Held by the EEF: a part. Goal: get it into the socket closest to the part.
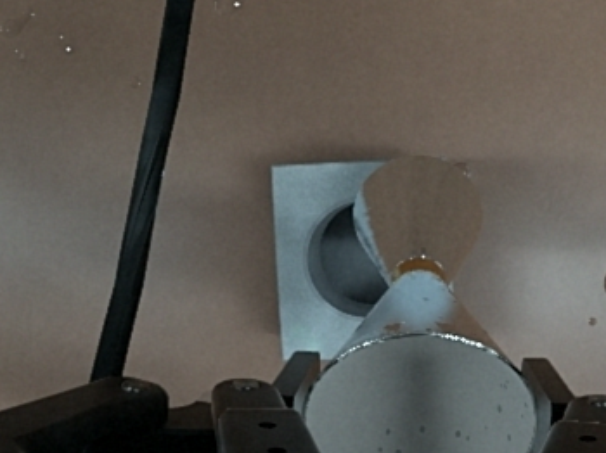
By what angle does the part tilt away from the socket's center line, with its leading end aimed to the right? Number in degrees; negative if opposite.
0

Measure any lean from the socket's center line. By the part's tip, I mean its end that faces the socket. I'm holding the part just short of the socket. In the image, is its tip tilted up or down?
Up

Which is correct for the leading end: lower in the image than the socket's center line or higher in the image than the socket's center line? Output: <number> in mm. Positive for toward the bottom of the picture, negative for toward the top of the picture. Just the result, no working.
-17.4
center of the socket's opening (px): [365, 259]
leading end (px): [418, 216]
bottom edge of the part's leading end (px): [418, 273]
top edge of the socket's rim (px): [366, 200]
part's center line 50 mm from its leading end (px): [418, 283]
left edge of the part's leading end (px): [353, 216]
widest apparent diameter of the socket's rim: 118 px
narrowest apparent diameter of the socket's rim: 116 px
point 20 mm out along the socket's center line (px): [362, 264]
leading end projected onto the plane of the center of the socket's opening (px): [417, 214]
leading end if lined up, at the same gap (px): [360, 266]
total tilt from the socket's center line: 21°
